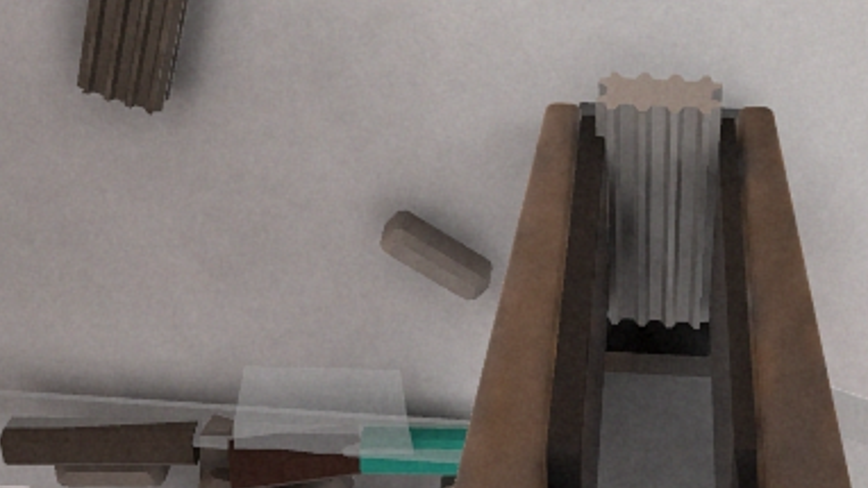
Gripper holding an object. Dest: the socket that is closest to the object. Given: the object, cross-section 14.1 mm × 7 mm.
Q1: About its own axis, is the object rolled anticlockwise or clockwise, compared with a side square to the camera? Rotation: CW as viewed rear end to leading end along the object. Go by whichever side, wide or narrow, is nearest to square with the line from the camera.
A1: Clockwise
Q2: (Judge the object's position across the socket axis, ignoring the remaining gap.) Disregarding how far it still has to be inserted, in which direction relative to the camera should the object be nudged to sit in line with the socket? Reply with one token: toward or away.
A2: away
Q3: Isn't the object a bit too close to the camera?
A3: Yes
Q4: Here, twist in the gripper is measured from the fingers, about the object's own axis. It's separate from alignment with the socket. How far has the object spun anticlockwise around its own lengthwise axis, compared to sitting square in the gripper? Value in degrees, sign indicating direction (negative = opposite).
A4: -3
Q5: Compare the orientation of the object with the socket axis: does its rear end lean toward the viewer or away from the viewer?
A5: Toward
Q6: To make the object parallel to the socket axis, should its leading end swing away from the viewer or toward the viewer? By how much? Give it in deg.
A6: 4 deg toward
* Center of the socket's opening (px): [657, 328]
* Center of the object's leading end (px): [656, 306]
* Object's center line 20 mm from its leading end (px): [657, 196]
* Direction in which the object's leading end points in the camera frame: [0.00, 0.74, 0.67]
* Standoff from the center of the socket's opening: 7.3 mm
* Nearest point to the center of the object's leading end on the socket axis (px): [657, 289]
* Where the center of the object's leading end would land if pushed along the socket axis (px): [656, 345]
